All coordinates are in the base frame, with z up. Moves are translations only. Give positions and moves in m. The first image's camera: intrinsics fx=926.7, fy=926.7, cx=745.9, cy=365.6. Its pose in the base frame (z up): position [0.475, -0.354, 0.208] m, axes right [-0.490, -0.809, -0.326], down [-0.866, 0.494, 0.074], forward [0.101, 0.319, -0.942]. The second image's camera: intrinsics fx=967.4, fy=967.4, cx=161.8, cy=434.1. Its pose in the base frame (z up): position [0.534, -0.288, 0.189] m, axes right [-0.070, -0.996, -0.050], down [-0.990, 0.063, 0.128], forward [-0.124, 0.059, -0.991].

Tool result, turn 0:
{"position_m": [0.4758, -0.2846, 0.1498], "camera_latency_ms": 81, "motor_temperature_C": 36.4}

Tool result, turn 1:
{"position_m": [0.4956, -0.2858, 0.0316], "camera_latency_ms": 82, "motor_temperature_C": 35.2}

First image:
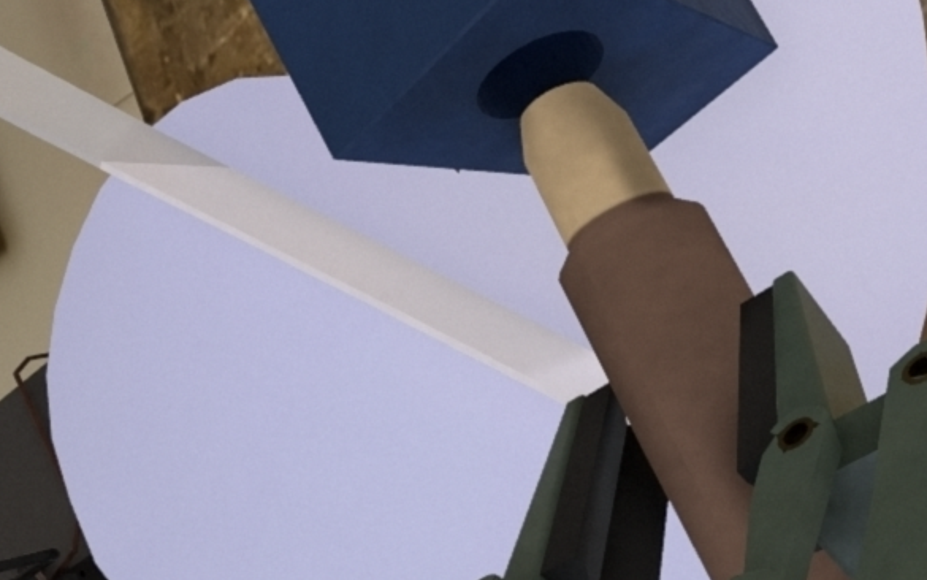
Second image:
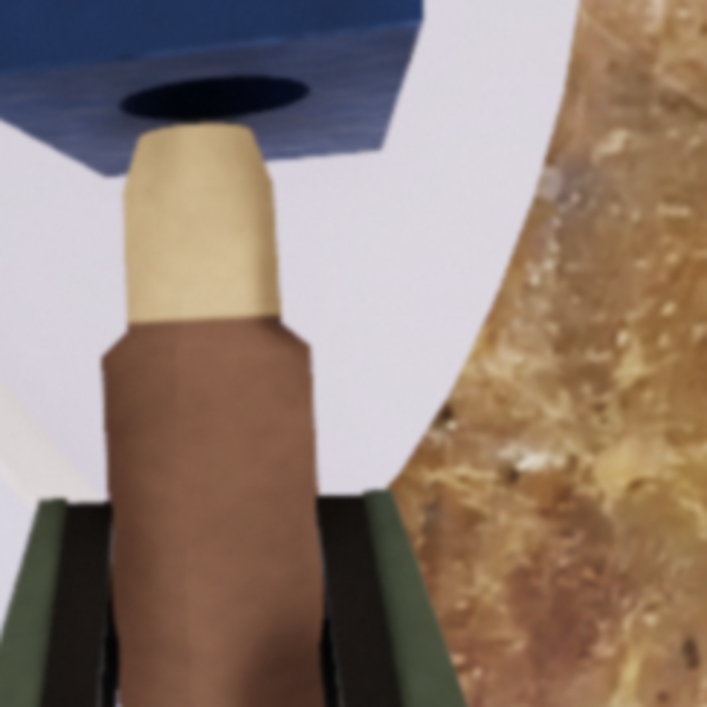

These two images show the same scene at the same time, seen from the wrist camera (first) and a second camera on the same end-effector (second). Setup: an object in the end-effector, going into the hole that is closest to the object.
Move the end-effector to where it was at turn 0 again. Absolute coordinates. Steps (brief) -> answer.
Now at [0.4956, -0.2858, 0.0316]
Move by [-0.0198, 0.0012, 0.1182]
x: 0.4956 - 0.0198 = 0.4758
y: -0.2858 + 0.0012 = -0.2846
z: 0.0316 + 0.1182 = 0.1498
Answer: [0.4758, -0.2846, 0.1498]

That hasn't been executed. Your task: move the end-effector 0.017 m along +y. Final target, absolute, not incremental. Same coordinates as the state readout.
[0.4956, -0.2688, 0.0316]
